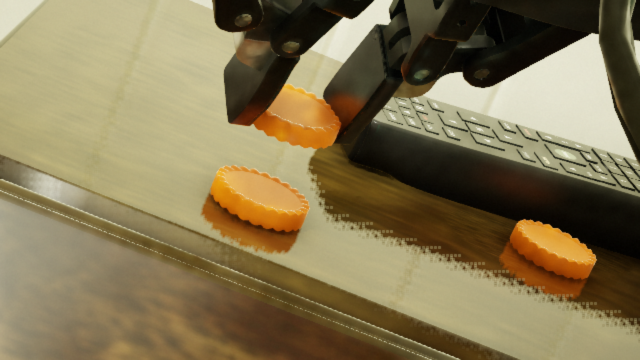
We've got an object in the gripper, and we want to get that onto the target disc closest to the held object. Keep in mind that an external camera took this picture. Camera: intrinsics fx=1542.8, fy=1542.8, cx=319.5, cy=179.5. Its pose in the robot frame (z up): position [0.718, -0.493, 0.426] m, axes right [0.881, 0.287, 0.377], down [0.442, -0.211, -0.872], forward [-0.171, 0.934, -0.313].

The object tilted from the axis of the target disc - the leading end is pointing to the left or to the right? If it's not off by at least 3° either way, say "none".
none
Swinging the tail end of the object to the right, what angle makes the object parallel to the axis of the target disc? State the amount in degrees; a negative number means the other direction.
1
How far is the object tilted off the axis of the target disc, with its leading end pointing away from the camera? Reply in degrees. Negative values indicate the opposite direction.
6
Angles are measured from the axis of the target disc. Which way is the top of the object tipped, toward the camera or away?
toward
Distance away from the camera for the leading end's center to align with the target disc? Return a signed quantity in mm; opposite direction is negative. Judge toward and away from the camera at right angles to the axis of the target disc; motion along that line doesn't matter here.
-1.4
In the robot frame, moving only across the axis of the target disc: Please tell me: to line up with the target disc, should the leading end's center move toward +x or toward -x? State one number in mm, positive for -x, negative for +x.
-1.4
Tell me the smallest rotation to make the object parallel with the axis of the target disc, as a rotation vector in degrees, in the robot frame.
[-6, 0, 0]
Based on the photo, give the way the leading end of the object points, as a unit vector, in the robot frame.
[0.00, 0.10, -0.99]
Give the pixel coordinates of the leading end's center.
(287, 123)
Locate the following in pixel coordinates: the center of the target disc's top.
(264, 188)
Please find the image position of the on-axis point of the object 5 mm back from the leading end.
(292, 109)
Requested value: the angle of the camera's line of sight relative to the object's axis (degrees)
67°
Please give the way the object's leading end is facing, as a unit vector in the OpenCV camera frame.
[-0.35, 0.84, 0.41]
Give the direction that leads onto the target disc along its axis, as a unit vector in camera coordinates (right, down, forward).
[-0.38, 0.87, 0.31]
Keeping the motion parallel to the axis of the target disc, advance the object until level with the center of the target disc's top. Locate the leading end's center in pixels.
(261, 185)
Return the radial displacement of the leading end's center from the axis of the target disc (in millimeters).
1.8 mm
